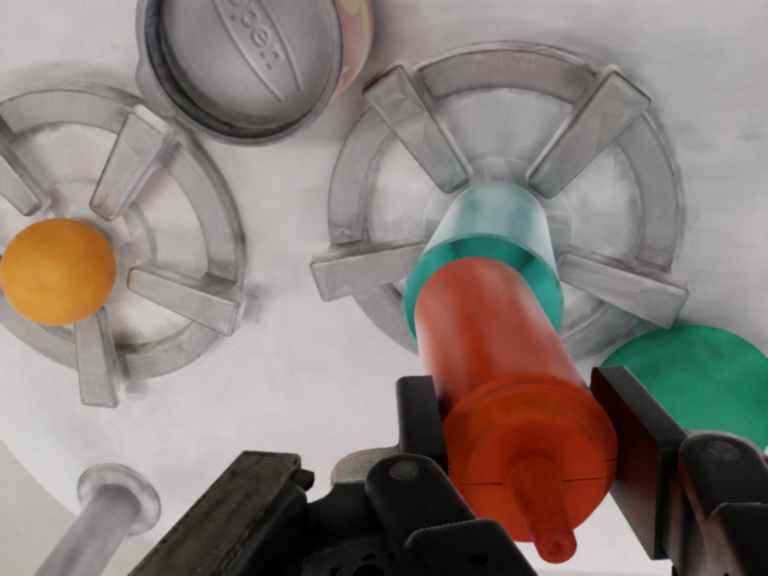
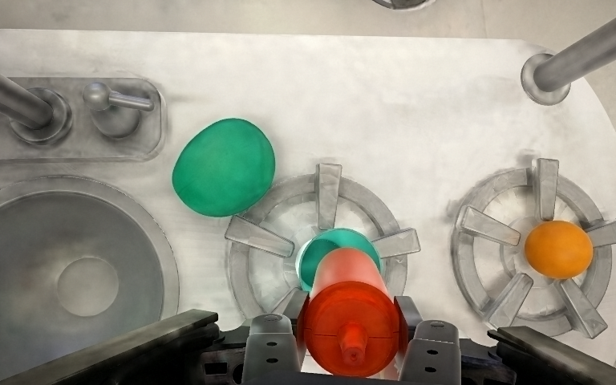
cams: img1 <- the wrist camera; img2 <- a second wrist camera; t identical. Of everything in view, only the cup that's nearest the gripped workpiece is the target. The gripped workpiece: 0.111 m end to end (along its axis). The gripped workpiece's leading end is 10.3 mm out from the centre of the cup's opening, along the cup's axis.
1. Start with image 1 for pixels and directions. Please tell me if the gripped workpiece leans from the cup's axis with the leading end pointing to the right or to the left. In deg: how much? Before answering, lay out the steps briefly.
Leading end at [474, 313]
50 mm back along its center line: [499, 385]
If it were straight, that would be at [456, 410]
The difference has a component of 37.8 px to the right
At about 4.37 px/mm, that's 37.8 / 4.37 = 8.6 mm
Its tail end leans asin(8.6 / 50) = 10° that way, so its leading end points to the left
Final answer: Left, 10°
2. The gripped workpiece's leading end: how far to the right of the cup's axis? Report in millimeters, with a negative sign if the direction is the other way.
-1.8
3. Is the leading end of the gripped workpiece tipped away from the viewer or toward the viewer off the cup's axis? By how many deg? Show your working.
Leading end at [474, 313]
50 mm back along its center line: [499, 385]
If it were straight, that would be at [456, 410]
The difference has a component of 29.4 px toward the viewer
At about 3.65 px/mm, that's 29.4 / 3.65 = 8.1 mm
Its tail end leans asin(8.1 / 50) = 9° that way, so its leading end points away from the viewer
Final answer: Away, 9°
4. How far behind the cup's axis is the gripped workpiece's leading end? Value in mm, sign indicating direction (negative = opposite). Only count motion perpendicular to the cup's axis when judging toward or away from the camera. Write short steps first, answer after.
Image 1: leading end at [474, 313], cup at [481, 309]
Image 2: leading end at [347, 278], cup at [341, 270]
Let g be the gap along the axis, d the offset away from image 1's camera, and s the offset to the right in image 1
s ≈ -1.8 mm
In image 1 it looks 1.7 mm out along the axis: 0.45 g + 0.89 d + 0.01 s = 1.7
In image 2 it looks 3.0 mm across the axis (down is positive): -0.99 d + 0.14 s = 3.0
Solving: g = 10.3 mm, d = -3.3 mm
Final answer: -3.3
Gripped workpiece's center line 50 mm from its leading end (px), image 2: [349, 303]
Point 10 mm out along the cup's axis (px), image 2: [344, 272]
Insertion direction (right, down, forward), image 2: [-0.13, 0.10, 0.99]
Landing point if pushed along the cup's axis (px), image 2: [343, 277]
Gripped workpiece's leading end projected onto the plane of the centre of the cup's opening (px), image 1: [477, 298]
